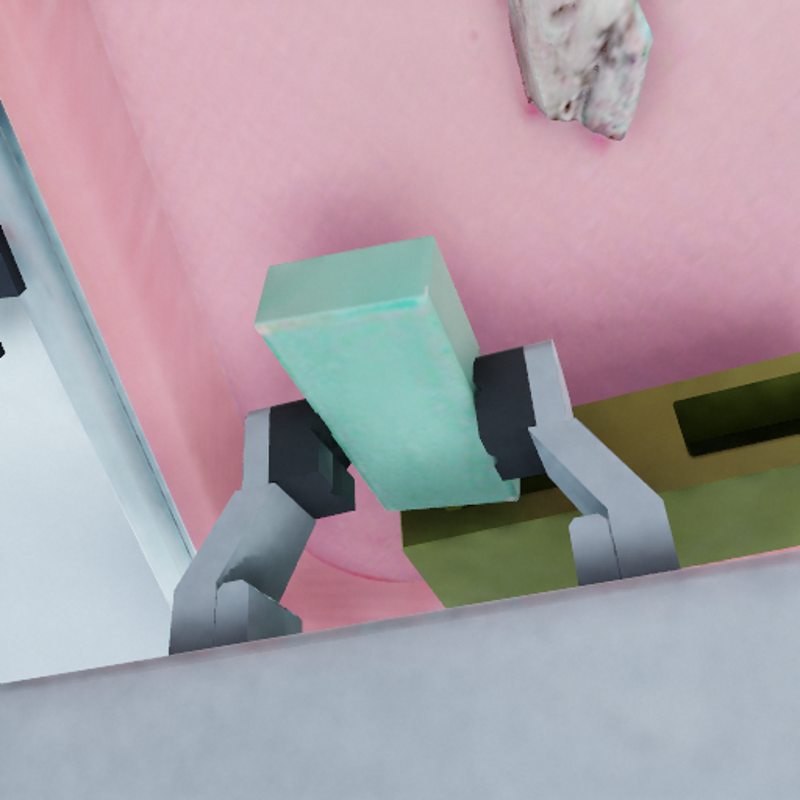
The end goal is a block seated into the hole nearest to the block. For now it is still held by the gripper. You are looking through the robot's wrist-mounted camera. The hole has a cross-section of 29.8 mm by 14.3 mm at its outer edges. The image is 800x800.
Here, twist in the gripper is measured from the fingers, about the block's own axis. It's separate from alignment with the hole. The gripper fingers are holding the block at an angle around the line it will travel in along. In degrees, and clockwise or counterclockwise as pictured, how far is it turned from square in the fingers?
7 degrees, clockwise

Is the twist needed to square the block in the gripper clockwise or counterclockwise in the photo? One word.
counterclockwise

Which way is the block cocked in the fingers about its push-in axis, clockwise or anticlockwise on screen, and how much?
clockwise, 7°

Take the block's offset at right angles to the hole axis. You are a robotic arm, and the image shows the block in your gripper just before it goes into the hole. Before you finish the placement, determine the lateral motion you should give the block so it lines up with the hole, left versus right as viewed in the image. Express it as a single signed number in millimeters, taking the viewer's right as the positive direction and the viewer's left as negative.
+11.7 mm

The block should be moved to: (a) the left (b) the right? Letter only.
b

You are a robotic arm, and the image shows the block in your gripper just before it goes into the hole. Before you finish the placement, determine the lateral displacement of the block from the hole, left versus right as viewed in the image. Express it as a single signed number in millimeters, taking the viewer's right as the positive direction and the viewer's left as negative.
-11.7 mm

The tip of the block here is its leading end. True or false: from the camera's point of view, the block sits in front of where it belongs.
True

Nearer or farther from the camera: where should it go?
farther

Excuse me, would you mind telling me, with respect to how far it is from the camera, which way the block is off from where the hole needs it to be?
Too near the camera

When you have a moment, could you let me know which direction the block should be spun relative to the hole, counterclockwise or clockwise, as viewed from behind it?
Counterclockwise
